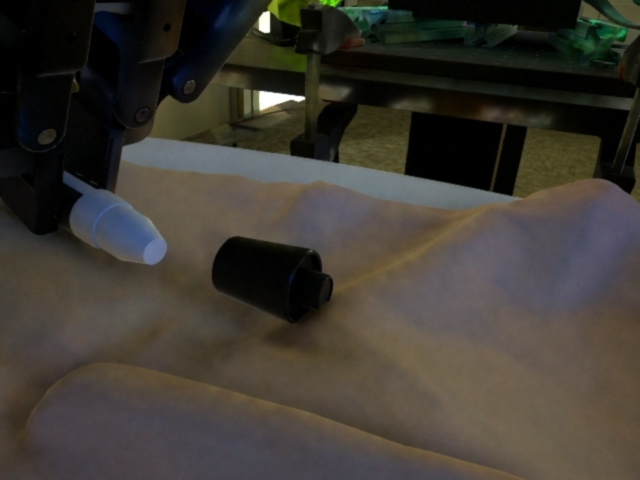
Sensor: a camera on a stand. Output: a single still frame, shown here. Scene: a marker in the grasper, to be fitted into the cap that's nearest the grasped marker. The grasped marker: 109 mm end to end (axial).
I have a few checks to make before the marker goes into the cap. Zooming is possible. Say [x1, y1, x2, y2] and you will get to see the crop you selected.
[0, 60, 340, 400]
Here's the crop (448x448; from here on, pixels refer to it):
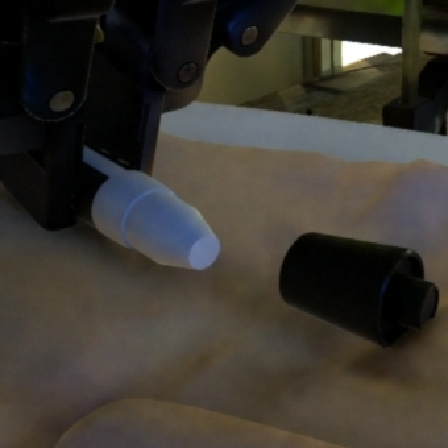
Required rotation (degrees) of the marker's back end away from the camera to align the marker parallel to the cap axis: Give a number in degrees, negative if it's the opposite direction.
-5
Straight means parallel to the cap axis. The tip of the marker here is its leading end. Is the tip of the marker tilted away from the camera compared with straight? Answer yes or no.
no
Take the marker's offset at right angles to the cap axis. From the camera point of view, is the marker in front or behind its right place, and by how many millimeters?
In front, 1.7 mm
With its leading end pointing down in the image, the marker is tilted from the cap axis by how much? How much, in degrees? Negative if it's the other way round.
11
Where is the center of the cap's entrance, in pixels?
[302, 269]
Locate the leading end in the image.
[204, 252]
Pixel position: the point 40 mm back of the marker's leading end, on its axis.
[97, 187]
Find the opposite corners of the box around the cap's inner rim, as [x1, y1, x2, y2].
[279, 234, 322, 304]
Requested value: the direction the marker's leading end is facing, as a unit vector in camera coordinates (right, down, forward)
[0.79, 0.38, -0.47]
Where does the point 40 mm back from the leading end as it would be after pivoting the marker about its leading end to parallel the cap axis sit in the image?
[73, 212]
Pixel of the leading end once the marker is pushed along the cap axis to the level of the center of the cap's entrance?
[294, 280]
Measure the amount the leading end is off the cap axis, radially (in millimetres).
3.0 mm
